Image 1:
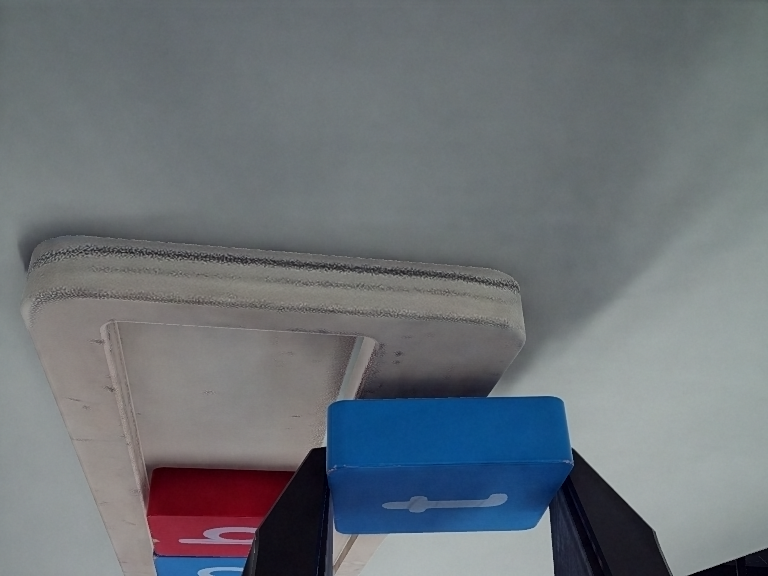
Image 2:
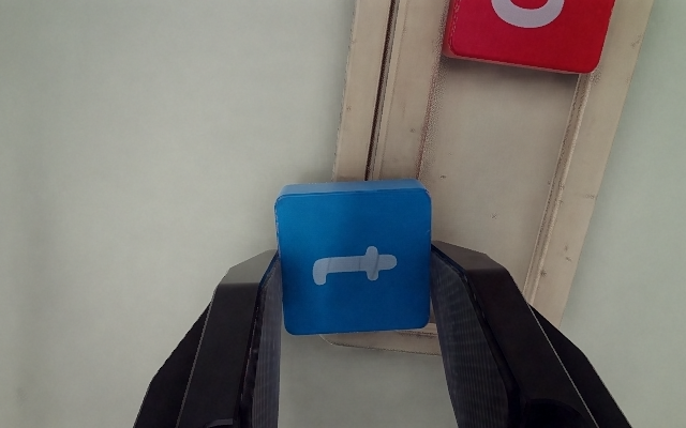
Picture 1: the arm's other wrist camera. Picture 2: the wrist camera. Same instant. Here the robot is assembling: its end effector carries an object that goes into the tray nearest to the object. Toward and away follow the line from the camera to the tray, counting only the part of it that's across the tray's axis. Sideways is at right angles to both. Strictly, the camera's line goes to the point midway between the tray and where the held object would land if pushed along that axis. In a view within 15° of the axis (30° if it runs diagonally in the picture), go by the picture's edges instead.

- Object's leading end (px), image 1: [438, 441]
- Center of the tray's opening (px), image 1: [236, 431]
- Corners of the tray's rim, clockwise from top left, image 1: [101, 321], [378, 338], [317, 498], [141, 493]
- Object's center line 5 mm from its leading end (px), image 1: [440, 473]
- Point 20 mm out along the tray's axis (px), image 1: [227, 561]
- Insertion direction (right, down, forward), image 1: [-0.03, -0.85, 0.52]
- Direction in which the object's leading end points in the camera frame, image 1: [-0.03, -0.85, 0.53]
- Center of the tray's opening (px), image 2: [484, 209]
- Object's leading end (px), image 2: [353, 249]
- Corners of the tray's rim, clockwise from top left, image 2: [441, 48], [592, 70], [520, 343], [391, 329]
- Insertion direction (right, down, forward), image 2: [-0.02, -0.28, 0.96]
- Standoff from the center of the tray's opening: 5 mm
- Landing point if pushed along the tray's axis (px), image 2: [352, 242]
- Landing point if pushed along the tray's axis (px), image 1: [436, 410]
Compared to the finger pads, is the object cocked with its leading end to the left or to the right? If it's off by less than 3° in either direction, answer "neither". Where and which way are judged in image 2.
neither
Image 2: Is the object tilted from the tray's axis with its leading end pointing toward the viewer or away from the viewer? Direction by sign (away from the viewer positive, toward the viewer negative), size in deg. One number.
0
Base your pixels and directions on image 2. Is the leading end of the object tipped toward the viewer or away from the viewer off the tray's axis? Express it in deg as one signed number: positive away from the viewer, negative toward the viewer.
0
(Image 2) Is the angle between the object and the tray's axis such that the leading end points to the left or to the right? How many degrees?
0°
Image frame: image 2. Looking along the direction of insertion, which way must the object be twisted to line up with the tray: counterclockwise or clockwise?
clockwise
